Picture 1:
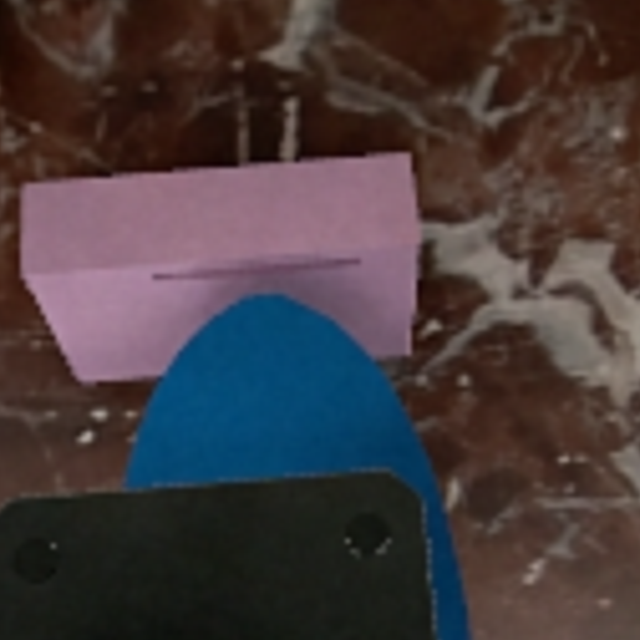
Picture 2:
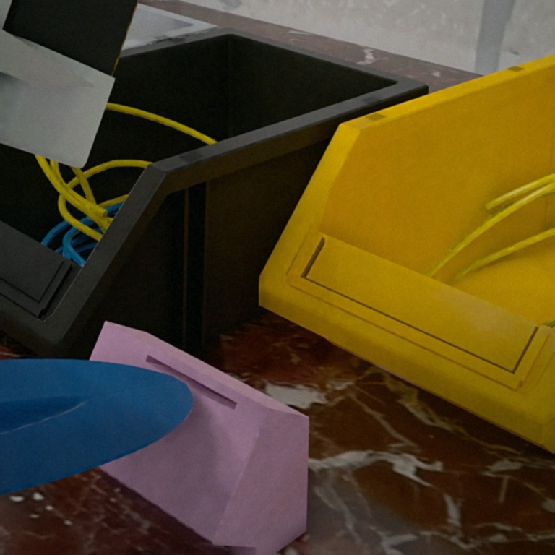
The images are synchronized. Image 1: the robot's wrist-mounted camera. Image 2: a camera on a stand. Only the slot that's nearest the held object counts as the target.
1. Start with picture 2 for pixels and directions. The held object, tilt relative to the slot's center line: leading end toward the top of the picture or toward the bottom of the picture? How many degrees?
Up, 18.3°
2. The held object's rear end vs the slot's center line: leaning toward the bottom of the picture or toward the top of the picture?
Down
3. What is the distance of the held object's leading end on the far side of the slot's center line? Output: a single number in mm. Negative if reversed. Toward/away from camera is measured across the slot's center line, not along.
-1
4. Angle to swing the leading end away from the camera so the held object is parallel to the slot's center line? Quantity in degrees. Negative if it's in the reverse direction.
+4.6
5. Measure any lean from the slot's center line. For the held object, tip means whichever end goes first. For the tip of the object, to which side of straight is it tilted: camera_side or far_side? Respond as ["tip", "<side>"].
["tip", "camera_side"]
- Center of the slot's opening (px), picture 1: x=258, y=270
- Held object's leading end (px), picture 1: x=263, y=295
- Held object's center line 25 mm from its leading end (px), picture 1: x=274, y=440
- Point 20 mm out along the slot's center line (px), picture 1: x=265, y=373
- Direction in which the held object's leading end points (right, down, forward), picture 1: [-0.08, -1.00, -0.01]
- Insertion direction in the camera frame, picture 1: [-0.09, -0.95, 0.31]
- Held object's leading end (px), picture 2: x=178, y=381
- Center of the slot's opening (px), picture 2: x=188, y=382
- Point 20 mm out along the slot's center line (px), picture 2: x=139, y=370
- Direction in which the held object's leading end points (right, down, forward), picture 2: [0.68, -0.08, 0.73]
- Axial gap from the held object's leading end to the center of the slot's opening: 5 mm
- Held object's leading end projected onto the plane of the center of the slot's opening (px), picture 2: x=189, y=384
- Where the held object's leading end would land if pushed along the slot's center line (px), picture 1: x=261, y=271
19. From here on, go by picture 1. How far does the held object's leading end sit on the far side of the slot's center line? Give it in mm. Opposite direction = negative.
0
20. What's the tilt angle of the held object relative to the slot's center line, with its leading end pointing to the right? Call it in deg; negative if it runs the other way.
-0.2
